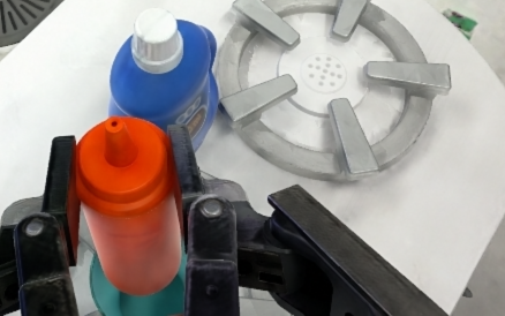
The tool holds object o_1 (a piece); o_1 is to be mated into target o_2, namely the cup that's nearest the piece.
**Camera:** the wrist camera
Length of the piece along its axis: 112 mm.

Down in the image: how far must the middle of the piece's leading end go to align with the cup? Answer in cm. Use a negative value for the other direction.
0.7

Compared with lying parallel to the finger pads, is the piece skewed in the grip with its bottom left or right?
Right

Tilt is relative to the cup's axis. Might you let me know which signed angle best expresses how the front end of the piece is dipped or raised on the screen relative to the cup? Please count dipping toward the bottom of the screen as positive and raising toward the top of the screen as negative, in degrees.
+7°

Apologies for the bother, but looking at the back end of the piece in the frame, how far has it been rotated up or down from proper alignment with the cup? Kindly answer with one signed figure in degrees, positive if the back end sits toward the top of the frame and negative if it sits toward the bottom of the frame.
+7°

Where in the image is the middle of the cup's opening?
(145, 274)

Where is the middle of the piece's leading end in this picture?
(141, 254)

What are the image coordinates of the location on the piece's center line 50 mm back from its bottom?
(132, 207)

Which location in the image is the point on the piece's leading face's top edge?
(141, 215)

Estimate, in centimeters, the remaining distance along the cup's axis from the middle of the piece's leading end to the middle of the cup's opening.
Can't tell exactly from nearly end-on: about 0 to 1.8 cm. A look from the side would settle it.

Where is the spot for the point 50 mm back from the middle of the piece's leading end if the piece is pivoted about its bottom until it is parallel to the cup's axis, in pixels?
(131, 225)

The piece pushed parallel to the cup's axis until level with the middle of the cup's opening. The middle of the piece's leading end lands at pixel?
(141, 256)
